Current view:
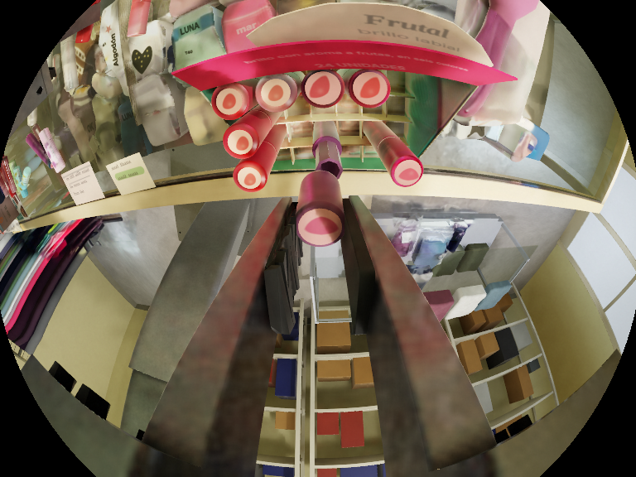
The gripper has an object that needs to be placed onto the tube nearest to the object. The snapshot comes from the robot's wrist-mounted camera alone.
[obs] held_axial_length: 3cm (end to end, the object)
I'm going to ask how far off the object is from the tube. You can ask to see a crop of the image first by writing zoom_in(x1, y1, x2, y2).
zoom_in(250, 140, 390, 280)
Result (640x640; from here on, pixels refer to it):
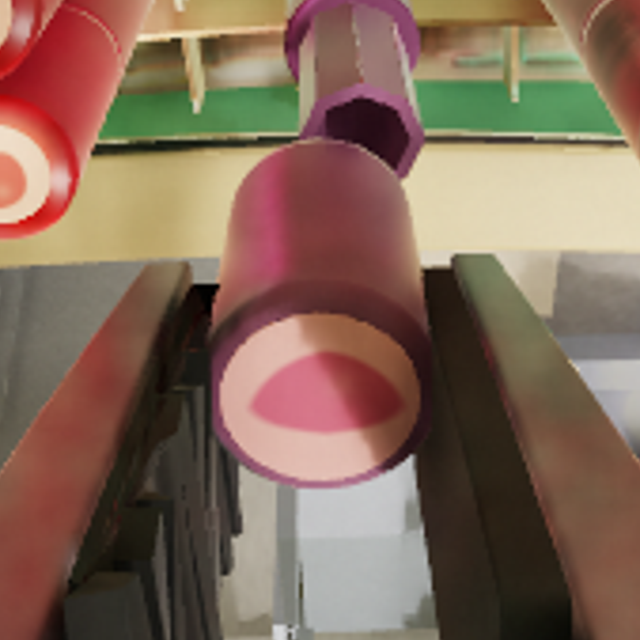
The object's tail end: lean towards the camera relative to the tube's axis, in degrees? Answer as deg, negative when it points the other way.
6
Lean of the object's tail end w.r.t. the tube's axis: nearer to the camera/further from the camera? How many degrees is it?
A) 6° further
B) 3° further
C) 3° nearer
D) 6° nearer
D
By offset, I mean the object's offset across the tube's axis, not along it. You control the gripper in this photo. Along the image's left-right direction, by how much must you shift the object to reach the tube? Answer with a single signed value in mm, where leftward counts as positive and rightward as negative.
-5 mm
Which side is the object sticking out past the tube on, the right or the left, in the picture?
left
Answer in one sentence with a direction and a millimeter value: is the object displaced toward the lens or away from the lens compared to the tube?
It is displaced 3 mm away from the lens.
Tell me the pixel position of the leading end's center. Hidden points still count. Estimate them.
(320, 221)
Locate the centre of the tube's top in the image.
(362, 140)
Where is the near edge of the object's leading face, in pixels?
(314, 137)
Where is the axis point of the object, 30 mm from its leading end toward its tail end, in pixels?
(320, 400)
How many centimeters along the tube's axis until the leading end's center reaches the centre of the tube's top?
1.2 cm
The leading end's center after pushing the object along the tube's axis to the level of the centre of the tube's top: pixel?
(319, 164)
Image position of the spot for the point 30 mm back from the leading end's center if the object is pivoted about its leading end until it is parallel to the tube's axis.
(324, 437)
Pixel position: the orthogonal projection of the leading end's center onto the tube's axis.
(367, 195)
